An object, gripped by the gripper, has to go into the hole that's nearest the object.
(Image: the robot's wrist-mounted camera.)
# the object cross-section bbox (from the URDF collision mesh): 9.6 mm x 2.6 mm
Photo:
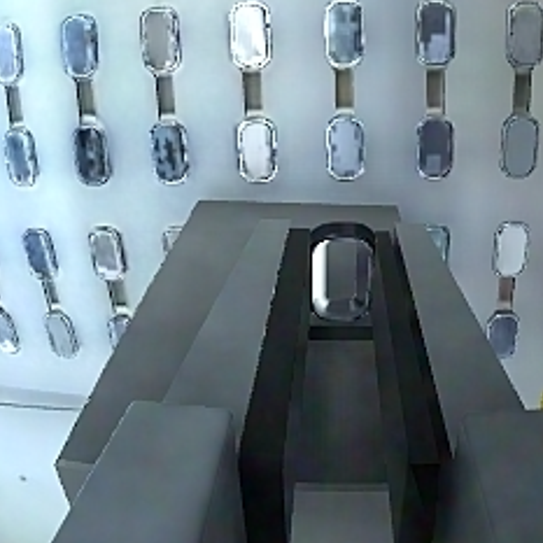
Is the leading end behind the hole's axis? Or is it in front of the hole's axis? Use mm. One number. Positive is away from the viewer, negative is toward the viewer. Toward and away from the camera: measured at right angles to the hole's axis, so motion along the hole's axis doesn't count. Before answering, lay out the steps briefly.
Leading end at (339, 317), hole at (338, 332)
Gap along the axis ≈ 4.1 mm
Pushed straight in, it lands at (338, 341)
Its miss has a component of 8.2 px toward the viewer
Scale that way ≈ 3.72 px/mm
Offset = 8.2 / 3.72 = 2.2 mm
=> -2.2

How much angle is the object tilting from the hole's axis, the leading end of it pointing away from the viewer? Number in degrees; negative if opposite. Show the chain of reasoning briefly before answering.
If it were straight, the object would be seen about 58° from end-on
It's seen about 47° from end-on
Its rear end leans 58 - 47 = 11° toward the viewer, so its leading end points away from the viewer
=> 11

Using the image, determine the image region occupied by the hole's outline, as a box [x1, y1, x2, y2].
[301, 324, 374, 340]

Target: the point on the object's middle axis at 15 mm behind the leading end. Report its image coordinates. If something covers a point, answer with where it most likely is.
(342, 232)

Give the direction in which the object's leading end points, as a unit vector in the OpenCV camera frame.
[-0.03, 0.88, 0.48]

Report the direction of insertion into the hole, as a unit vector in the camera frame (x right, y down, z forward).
[-0.04, 0.95, 0.31]

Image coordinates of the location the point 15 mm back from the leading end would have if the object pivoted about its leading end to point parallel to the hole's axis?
(343, 222)

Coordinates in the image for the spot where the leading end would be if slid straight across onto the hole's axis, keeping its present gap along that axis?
(339, 310)
